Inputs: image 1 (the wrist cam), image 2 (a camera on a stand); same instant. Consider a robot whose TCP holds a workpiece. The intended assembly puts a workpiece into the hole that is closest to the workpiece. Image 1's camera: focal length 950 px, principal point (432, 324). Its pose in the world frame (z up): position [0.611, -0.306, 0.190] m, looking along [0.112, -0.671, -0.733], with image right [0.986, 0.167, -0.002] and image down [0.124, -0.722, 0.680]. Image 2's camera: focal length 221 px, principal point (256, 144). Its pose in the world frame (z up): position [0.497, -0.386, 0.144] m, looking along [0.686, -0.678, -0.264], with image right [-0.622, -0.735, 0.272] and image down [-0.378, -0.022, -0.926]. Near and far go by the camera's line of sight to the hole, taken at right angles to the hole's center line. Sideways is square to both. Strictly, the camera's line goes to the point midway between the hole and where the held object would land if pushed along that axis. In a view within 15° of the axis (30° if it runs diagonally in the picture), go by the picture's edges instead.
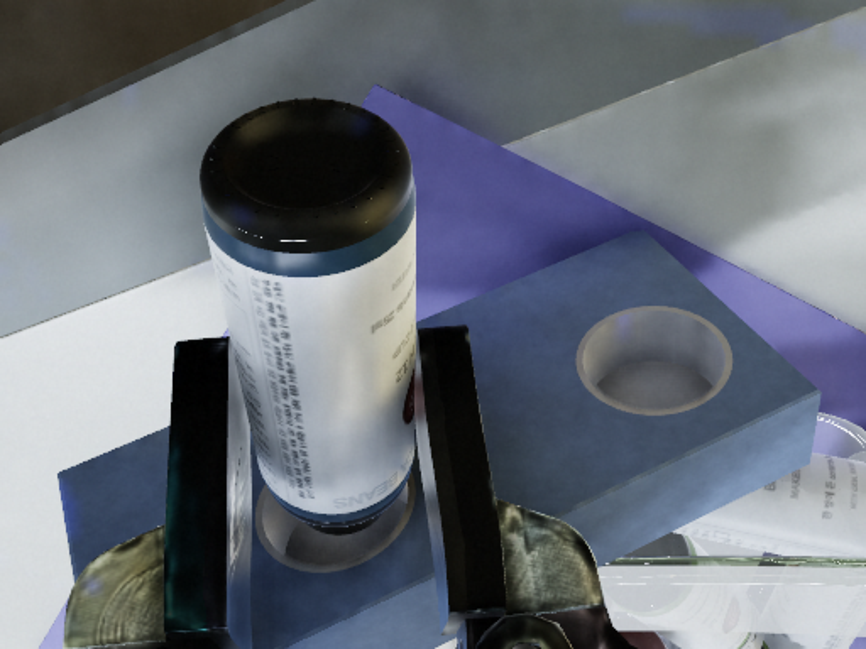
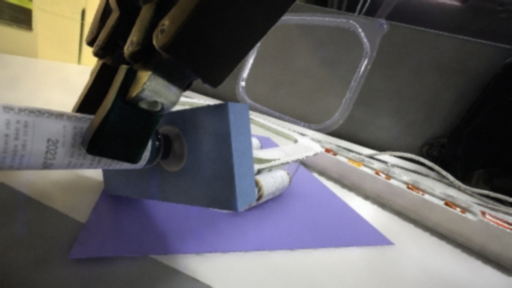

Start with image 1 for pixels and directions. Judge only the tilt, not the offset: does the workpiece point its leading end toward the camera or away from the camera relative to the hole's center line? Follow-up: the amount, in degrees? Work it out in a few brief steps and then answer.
If it were straight, the workpiece would be seen about 40° from end-on
It's seen about 31° from end-on
Its tail end leans 40 - 31 = 9° toward the camera, so its leading end points away from the camera
Answer: 9° away
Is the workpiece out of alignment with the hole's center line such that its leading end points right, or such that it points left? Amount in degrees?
8° left
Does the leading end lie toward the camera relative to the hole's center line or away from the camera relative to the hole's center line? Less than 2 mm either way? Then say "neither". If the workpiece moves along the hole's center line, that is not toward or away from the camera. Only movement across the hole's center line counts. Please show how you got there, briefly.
Image 1: leading end at (341, 491), hole at (334, 500)
Image 2: leading end at (163, 146), hole at (170, 148)
Let g be the gap along the axis, d the offset away from image 1's camera, and s the offset to the right in image 1
s ≈ 1.5 mm
In image 1 it looks 1.0 mm out along the axis: 0.64 g + 0.77 d - 0.01 s = 1.0
In image 2 it looks -1.3 mm across the axis (down is positive): 0.99 d - 0.11 s = -1.3
Solving: g = 3.0 mm, d = -1.1 mm
Answer: neither
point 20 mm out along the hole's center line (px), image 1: (304, 422)
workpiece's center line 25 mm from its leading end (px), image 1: (331, 401)
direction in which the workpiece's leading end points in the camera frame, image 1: [-0.02, 0.65, 0.76]
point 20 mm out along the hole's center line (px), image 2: (137, 153)
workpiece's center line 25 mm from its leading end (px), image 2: (115, 143)
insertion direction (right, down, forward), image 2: [0.49, -0.10, 0.87]
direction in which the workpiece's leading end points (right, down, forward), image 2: [0.60, 0.07, 0.80]
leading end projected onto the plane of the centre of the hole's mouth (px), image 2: (168, 146)
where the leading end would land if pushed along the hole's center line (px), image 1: (345, 502)
